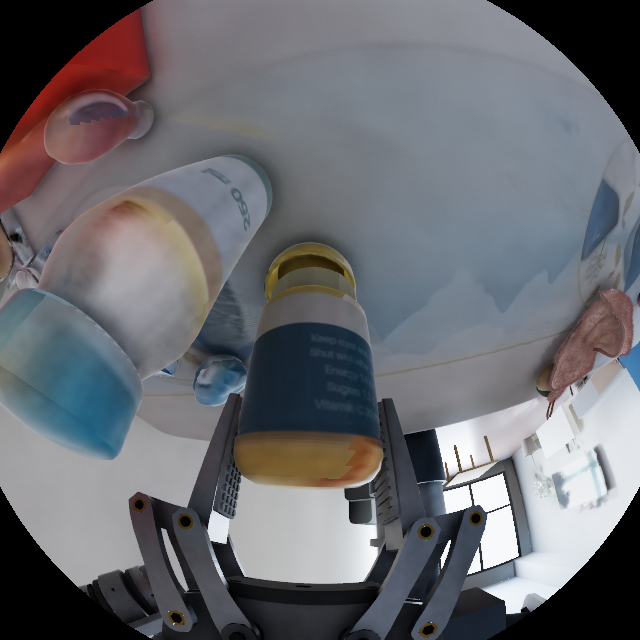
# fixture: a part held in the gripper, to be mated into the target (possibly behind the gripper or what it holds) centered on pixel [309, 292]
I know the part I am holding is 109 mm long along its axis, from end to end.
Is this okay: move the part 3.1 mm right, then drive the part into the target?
Not yet. That move goes the wrong way. Tilt the part's tail end 7.6 degrees to the near side, pivoting on its leading end. Shift the part 3.1 mm left. Then guide it straight in.
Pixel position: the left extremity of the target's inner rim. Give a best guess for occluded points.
[267, 290]
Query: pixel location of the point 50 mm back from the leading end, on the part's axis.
[310, 369]
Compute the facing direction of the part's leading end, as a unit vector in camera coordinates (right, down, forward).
[0.02, -0.75, 0.66]
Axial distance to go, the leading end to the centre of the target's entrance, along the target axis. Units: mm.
7.9 mm
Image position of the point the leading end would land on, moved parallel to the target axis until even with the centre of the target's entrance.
[314, 292]
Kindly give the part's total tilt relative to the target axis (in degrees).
7.6 degrees
